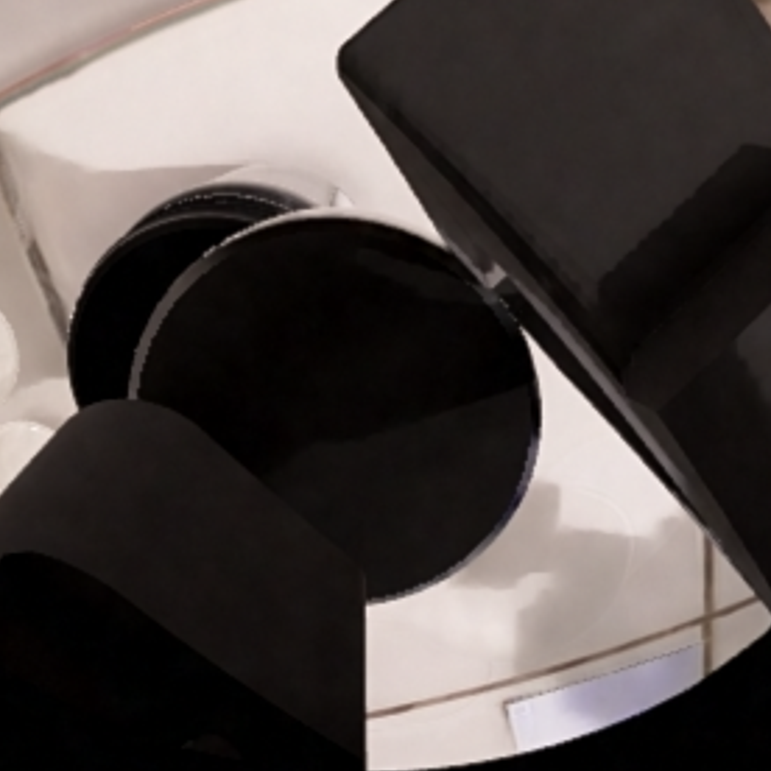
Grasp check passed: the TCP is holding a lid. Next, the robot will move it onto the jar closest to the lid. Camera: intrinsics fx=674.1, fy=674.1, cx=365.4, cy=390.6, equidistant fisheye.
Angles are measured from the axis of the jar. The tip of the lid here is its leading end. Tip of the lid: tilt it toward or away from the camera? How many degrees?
Toward, 3°
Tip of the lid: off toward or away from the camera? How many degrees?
Away, 3°
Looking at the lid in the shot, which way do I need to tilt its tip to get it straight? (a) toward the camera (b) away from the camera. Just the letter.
a
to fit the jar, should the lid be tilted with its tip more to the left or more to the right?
left
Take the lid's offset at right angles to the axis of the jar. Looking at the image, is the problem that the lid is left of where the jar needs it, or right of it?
It's right of it.
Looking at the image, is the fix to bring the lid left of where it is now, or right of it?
The fix is to bring it left.
